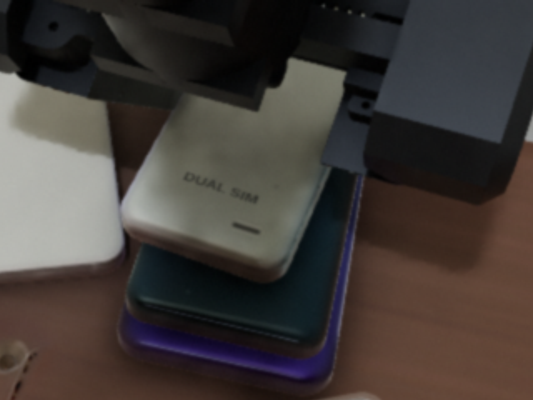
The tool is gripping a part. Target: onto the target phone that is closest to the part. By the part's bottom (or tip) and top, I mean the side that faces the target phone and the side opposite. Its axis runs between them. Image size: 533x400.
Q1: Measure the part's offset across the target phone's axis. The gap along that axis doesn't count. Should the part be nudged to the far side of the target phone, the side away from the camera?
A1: No
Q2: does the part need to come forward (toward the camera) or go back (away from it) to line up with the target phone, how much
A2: forward, 18 mm
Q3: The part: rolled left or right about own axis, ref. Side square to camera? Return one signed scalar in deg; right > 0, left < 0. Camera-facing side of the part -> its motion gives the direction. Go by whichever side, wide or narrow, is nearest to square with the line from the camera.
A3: -20
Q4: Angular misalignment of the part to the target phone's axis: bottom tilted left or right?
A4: right
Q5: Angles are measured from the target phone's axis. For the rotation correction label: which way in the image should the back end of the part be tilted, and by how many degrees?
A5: Right, 4°
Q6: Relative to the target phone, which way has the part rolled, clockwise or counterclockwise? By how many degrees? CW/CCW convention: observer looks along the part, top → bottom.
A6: 9° clockwise
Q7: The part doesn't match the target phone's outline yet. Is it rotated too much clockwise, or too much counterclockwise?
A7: It's rotated too much clockwise.
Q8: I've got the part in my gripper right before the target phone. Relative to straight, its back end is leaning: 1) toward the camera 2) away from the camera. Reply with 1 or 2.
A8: 1
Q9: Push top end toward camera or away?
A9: away
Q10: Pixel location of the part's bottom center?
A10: (262, 124)
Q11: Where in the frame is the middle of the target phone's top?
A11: (262, 173)
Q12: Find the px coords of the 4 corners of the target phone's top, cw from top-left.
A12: (215, 37), (377, 67), (322, 346), (121, 302)
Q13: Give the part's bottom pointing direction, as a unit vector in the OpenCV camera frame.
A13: [0.04, 0.50, 0.86]
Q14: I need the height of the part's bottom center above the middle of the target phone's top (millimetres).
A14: 7
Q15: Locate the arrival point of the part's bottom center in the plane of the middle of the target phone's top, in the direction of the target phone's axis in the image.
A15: (260, 137)
